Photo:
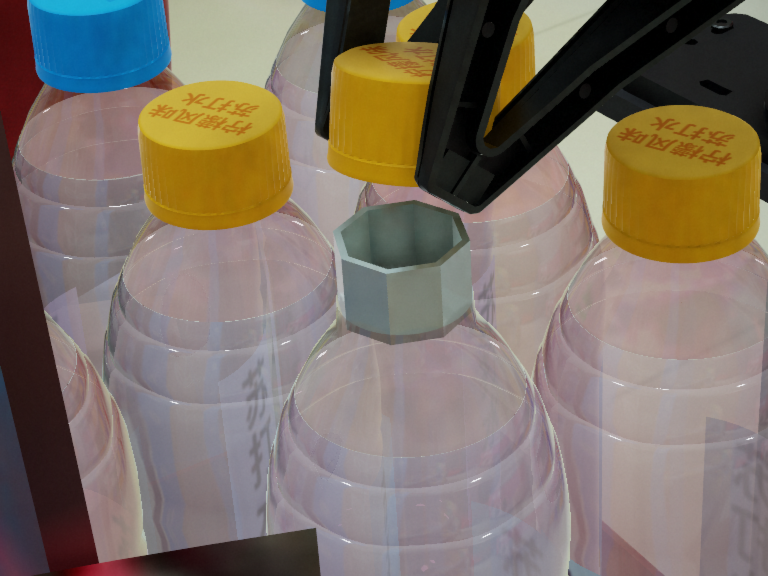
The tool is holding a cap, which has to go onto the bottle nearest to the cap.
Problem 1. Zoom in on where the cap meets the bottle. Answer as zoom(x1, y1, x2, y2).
zoom(270, 0, 610, 340)
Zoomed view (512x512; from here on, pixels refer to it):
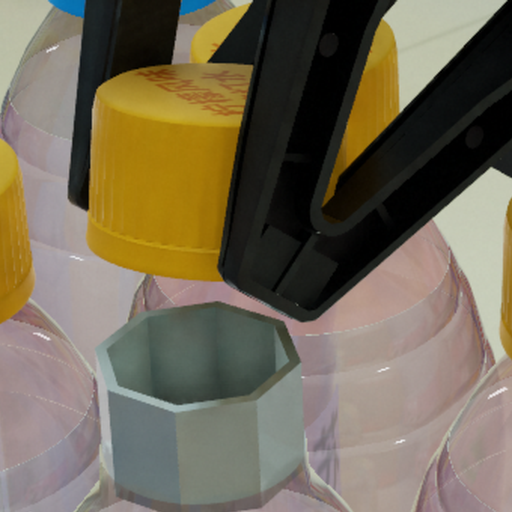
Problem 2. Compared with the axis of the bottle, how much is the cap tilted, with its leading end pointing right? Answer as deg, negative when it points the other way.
-5.0
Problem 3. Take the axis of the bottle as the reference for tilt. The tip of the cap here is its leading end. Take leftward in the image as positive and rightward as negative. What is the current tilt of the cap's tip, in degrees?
5.0°
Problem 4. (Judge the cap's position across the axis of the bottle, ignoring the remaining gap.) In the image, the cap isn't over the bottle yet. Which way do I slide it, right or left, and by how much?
Left, 3.0 mm
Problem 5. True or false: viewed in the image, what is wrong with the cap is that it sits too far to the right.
True
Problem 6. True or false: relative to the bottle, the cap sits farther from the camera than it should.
True
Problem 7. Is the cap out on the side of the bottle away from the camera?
Yes
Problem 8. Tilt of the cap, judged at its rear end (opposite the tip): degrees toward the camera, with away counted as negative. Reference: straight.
-13.1°
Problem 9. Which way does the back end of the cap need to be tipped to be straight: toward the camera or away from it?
The back end needs to be tipped toward the camera.
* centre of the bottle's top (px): (196, 354)
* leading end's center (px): (215, 243)
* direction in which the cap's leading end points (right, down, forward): [-0.03, 0.94, 0.34]
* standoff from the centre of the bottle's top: 1.45 cm
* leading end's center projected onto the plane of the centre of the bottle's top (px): (221, 345)
